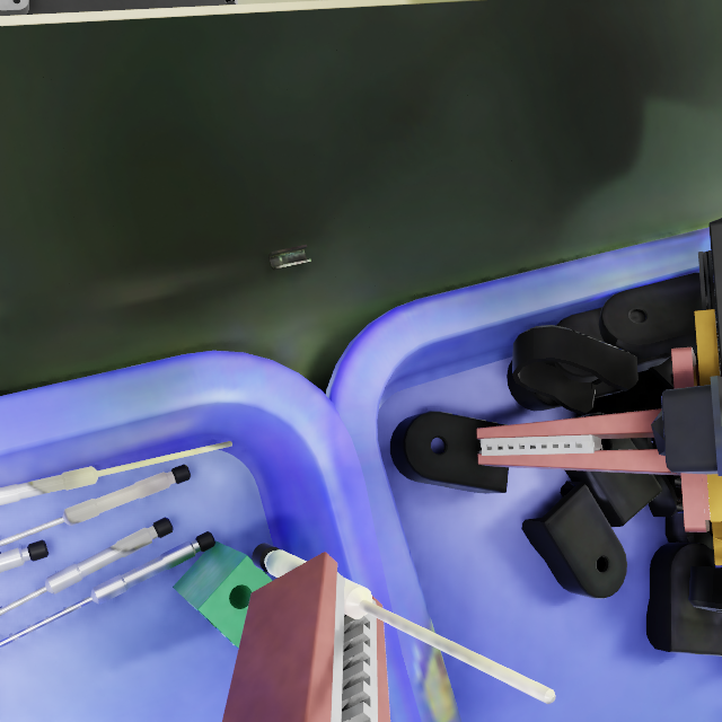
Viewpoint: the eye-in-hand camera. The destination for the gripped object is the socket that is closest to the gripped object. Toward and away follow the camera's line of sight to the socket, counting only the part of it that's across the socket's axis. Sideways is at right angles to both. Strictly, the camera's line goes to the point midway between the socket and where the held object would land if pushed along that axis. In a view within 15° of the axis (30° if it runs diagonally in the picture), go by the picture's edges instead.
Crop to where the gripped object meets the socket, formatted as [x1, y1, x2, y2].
[100, 410, 320, 630]
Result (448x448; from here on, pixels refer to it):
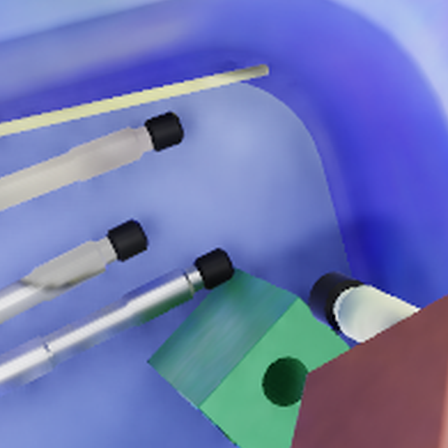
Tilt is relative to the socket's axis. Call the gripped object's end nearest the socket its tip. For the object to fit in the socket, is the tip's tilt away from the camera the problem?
No
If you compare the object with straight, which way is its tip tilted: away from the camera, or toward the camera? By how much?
Toward the camera, 12 degrees
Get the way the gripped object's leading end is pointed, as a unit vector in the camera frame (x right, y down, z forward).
[-0.54, 0.00, 0.84]
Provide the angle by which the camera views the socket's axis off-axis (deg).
17°
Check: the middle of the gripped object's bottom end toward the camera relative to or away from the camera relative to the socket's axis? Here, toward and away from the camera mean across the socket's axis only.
Toward
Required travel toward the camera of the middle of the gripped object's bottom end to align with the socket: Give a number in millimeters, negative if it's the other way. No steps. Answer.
-17.2
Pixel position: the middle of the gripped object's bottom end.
[329, 296]
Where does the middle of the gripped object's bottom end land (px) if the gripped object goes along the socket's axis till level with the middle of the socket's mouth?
[227, 253]
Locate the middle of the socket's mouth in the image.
[286, 381]
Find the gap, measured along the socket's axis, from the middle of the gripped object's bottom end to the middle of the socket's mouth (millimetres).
54.6 mm
